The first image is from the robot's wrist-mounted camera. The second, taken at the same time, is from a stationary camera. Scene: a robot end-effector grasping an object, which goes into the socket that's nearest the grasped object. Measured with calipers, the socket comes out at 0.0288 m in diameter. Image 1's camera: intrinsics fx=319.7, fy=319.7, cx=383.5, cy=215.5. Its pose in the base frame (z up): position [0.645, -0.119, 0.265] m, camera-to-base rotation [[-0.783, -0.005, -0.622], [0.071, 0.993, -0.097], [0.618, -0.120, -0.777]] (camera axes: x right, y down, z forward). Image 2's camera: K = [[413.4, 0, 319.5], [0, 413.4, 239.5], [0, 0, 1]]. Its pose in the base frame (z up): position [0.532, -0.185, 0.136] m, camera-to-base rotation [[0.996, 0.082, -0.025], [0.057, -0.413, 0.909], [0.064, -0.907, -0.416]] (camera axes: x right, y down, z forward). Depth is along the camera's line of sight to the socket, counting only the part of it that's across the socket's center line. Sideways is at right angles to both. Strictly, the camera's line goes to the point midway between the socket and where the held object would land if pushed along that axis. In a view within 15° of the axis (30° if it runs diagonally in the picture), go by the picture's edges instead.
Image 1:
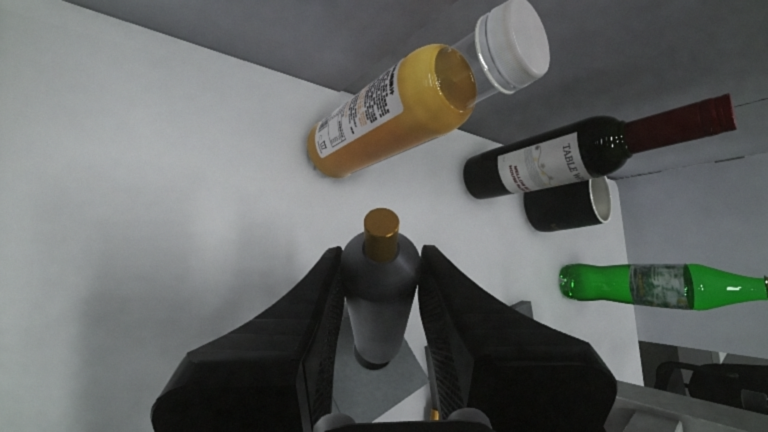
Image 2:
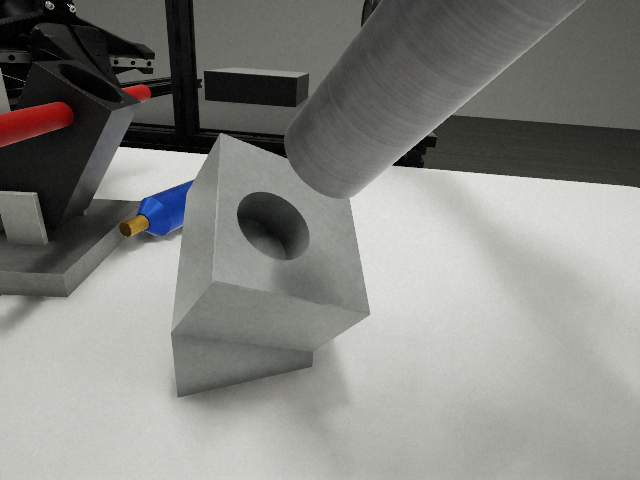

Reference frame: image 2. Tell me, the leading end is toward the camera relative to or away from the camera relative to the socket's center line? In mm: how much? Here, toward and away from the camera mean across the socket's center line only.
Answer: 2 mm toward
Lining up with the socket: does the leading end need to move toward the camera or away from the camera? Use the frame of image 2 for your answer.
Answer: Away
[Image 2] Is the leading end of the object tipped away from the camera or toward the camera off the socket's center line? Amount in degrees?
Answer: 8.6° away
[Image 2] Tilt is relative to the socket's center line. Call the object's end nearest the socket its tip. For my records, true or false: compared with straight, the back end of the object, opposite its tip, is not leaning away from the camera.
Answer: True
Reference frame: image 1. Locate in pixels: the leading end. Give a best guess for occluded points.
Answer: (378,338)
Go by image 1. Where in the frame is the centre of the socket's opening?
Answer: (374,347)
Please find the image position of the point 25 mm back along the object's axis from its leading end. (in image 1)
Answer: (378,326)
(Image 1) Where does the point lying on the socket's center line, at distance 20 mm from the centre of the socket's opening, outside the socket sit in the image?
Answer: (375,344)
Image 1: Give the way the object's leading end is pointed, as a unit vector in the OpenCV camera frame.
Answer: [-0.02, 0.58, 0.82]
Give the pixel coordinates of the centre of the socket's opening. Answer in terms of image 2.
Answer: (275,224)
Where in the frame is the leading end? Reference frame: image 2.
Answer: (324,159)
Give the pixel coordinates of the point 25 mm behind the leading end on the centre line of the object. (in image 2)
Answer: (377,103)
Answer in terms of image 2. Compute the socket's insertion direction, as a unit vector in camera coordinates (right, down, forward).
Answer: [-0.54, 0.52, 0.66]
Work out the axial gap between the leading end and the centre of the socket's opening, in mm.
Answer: 35
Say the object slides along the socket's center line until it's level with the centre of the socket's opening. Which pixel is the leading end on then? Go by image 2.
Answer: (269,225)
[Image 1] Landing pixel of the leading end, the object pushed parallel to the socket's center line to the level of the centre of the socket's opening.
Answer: (376,343)
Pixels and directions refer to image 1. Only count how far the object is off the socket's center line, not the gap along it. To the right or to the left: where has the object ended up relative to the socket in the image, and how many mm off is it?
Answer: To the right, 2 mm
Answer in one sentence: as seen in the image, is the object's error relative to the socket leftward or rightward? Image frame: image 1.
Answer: Its error is rightward.
